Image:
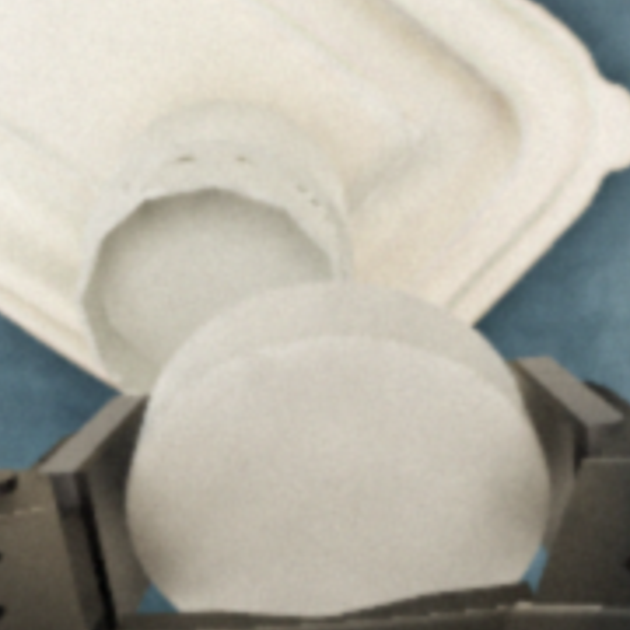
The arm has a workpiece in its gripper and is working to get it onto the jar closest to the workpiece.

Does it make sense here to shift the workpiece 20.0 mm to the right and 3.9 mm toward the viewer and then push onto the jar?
Not yet. That move goes the wrong way. Tilt the workpiece's tail end 2° away from the viewer, pivoting on its leading end. Move the workpiece 20.0 mm to the left and 3.9 mm toward the viewer. Then slide it straight on.

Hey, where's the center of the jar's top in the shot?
[209, 310]

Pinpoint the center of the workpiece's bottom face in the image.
[335, 454]

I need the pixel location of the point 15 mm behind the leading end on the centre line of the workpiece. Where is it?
[339, 524]

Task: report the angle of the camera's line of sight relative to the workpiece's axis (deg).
36°

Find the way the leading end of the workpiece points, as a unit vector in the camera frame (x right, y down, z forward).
[-0.06, -0.42, 0.90]

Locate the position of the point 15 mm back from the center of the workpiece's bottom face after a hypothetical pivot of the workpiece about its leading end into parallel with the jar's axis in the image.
[341, 528]
